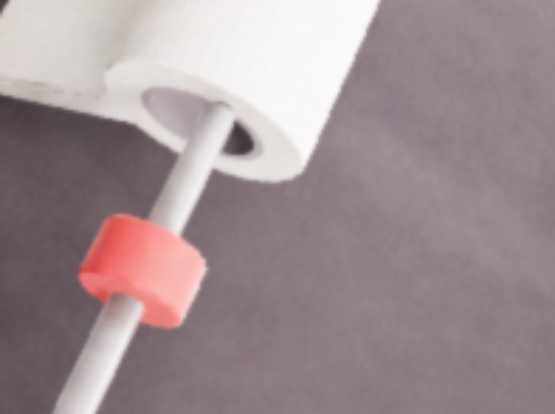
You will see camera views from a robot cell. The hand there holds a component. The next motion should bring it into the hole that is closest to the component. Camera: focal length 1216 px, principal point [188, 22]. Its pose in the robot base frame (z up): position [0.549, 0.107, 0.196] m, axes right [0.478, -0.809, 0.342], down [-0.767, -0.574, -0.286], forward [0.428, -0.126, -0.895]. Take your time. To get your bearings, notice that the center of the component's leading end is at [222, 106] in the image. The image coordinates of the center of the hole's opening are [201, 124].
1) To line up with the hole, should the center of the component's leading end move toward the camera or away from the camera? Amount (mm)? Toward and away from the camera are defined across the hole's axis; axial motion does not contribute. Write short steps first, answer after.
Leading end at [222, 106], hole at [201, 124]
Gap along the axis ≈ 0.3 mm
Pushed straight in, it lands at [223, 104]
Its miss has a component of 27.9 px toward the camera
Scale that way ≈ 2.67 px/mm
Offset = 27.9 / 2.67 = 10.4 mm
Answer: away, 10.4 mm
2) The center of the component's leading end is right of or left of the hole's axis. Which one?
right
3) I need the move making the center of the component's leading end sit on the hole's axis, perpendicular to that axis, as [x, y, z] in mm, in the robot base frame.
[0.1, -0.9, -10.5]
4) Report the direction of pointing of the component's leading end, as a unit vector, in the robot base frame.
[1.00, 0.06, -0.05]
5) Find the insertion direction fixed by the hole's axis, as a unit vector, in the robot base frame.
[1.00, 0.07, 0.00]
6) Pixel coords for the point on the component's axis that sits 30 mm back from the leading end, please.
[124, 308]
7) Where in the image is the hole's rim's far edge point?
[193, 141]
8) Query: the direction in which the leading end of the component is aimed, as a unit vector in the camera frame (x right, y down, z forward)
[0.41, -0.79, 0.46]
